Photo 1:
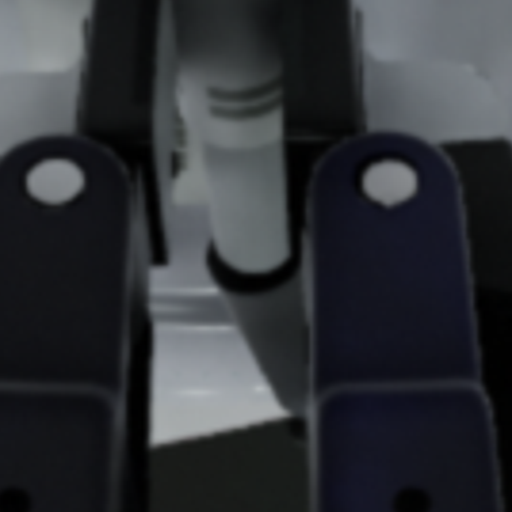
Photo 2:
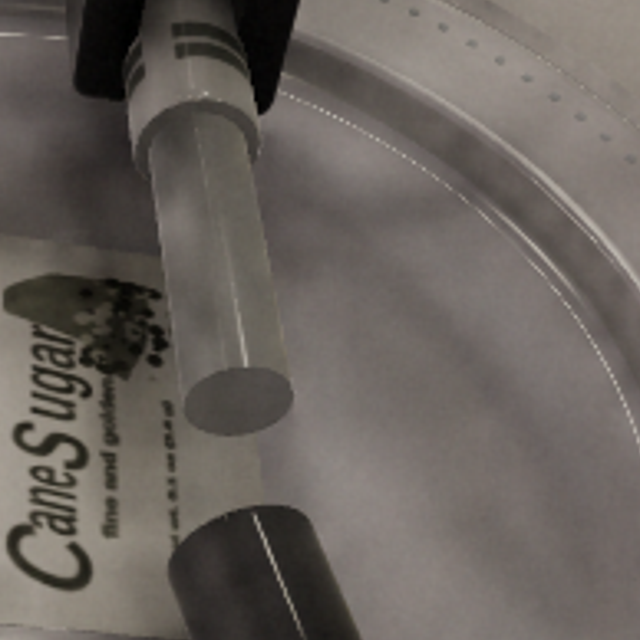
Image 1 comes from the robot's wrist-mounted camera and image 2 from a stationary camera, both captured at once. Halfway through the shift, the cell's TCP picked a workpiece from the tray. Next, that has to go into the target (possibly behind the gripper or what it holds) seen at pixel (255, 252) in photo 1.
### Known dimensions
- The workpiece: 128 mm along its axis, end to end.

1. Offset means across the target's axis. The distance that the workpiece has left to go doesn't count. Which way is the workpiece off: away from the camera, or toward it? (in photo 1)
toward
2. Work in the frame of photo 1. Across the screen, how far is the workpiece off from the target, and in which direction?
0.8 mm to the right
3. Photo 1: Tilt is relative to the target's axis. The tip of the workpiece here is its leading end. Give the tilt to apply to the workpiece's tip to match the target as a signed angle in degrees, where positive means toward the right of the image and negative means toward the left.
+8°
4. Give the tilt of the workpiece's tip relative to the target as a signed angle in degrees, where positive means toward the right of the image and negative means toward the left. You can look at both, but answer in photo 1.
-8°
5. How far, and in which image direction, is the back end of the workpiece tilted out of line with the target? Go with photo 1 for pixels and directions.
8° to the right
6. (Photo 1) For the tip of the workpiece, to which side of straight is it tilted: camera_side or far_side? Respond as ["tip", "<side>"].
["tip", "far_side"]
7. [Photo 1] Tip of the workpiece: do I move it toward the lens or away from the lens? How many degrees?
Toward the lens, 8°
